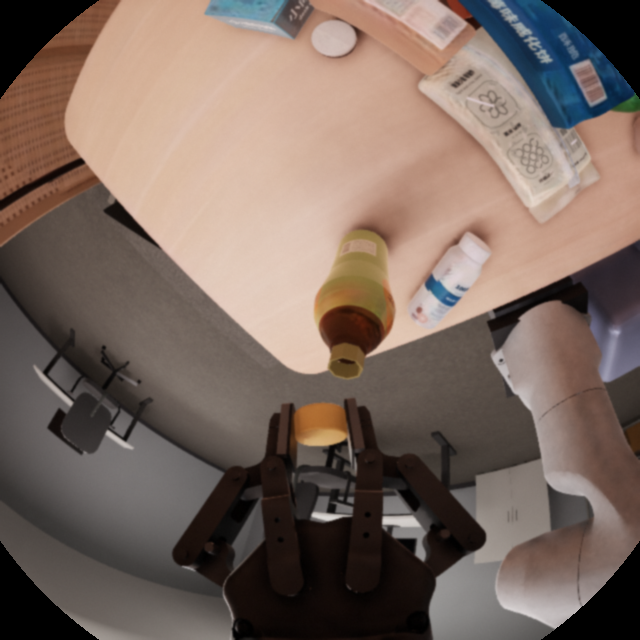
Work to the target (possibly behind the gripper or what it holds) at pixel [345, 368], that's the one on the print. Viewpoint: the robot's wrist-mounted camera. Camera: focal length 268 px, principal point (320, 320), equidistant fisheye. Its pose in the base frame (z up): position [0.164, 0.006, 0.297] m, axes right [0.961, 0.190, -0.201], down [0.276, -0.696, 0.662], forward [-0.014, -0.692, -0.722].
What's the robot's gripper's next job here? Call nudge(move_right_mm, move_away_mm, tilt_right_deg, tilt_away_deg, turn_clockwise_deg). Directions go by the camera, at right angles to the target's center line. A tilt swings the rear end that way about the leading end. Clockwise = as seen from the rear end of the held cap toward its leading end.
nudge(10.0, 3.5, -15, -1, 0)

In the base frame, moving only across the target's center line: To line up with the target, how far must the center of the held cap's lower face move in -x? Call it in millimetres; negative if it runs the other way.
-10.4

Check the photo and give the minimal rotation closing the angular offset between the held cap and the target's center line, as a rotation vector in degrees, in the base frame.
[1, -15, 0]

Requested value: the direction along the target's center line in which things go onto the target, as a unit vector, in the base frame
[0.00, 0.00, -1.00]

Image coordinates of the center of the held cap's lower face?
(319, 413)

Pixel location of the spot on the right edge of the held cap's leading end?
(345, 412)

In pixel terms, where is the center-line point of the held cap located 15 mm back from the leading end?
(321, 436)

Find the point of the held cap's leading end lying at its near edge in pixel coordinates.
(321, 401)

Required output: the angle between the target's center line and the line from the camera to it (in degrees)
53 degrees

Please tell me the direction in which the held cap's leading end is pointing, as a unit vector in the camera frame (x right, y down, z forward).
[-0.06, -0.70, 0.71]

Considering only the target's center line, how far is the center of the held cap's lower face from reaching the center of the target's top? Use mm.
40.1 mm

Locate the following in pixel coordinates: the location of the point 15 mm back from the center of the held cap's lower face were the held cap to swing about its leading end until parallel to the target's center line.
(314, 435)

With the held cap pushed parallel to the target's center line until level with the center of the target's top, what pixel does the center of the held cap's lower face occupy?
(331, 362)

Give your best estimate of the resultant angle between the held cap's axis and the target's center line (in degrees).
15 degrees
